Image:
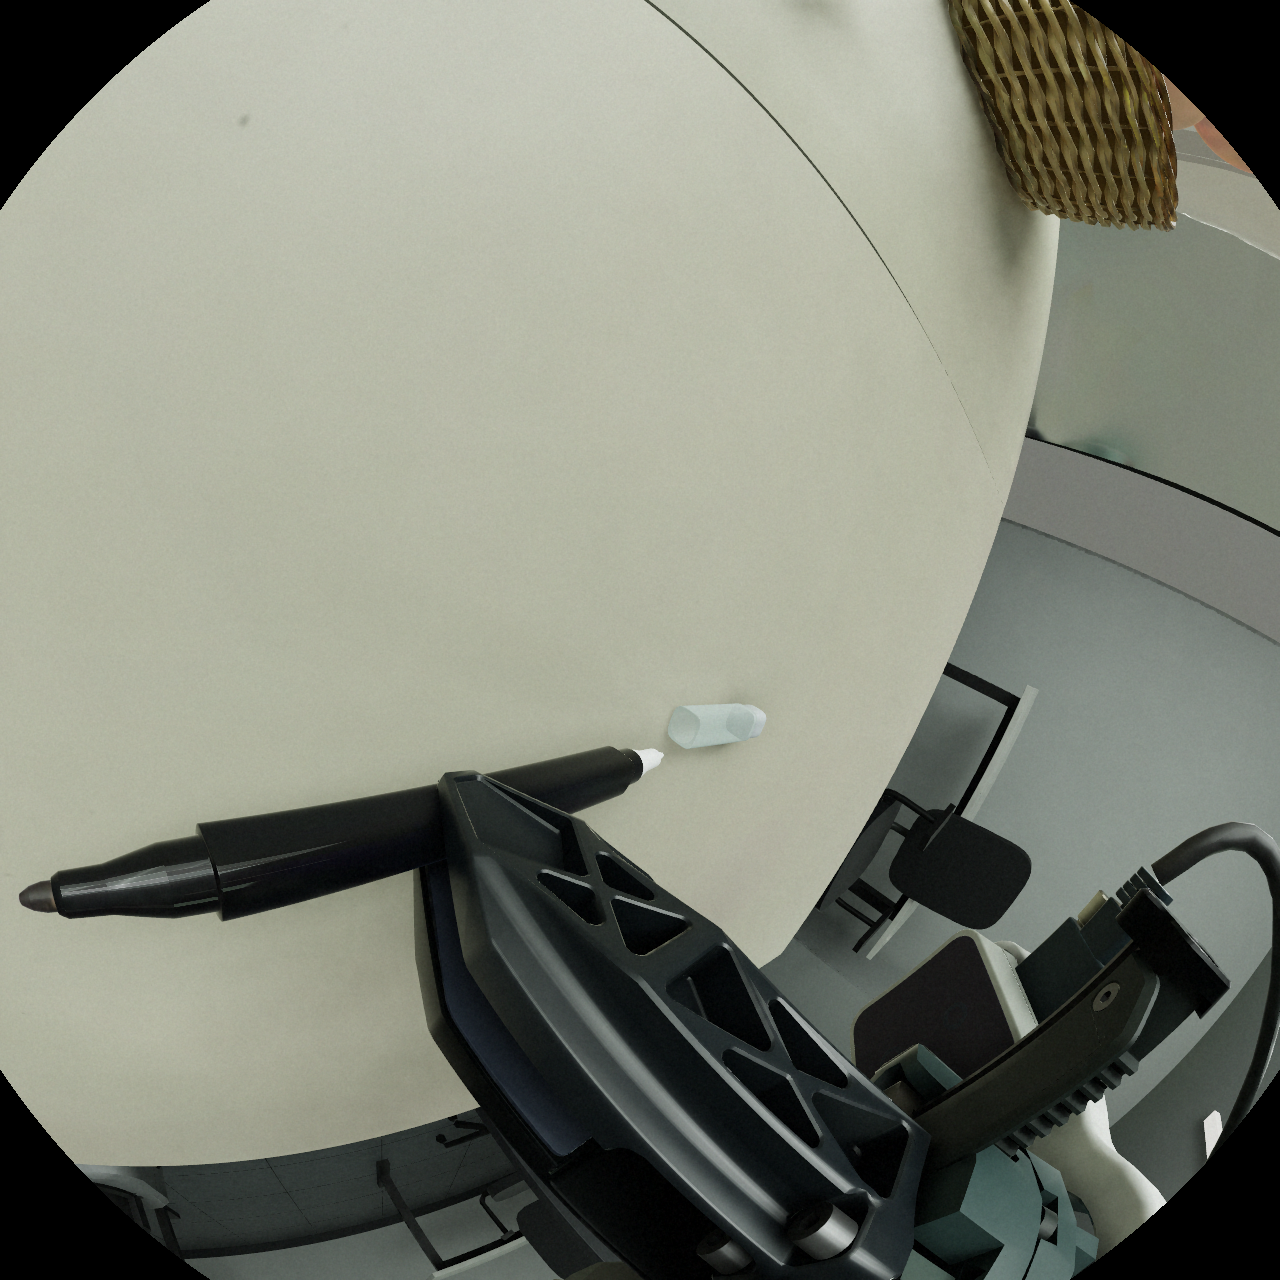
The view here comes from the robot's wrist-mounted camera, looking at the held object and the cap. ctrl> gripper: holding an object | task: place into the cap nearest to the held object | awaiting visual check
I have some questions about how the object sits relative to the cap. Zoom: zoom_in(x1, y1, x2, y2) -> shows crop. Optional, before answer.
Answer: zoom_in(550, 670, 750, 870)
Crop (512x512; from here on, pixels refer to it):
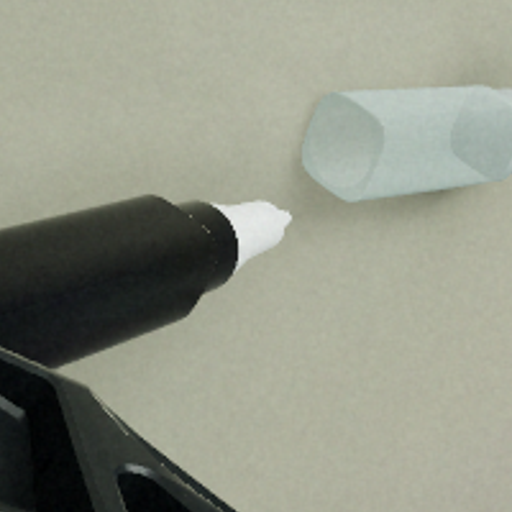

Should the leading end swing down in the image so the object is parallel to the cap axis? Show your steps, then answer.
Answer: Leading end at (287, 216)
30 mm back along its center line: (117, 271)
If it were straight, that would be at (40, 245)
The difference has a component of 30.2 px down in the image
At about 11.95 px/mm, that's 30.2 / 11.95 = 2.5 mm
Its rear end leans asin(2.5 / 30) = 5° that way, so its leading end points up in the image
Final answer: yes

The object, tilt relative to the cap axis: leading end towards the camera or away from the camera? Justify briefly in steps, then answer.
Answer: If it were straight, the object would be seen about 45° from end-on
It's seen about 29° from end-on
Its rear end leans 45 - 29 = 16° towards the camera, so its leading end points away from the camera
Final answer: away
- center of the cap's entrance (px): (341, 146)
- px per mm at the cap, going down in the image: 9.4
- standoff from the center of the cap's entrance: 10.2 mm
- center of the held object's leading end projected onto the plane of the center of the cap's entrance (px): (355, 207)
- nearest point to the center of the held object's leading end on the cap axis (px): (273, 152)
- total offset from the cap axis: 6.6 mm
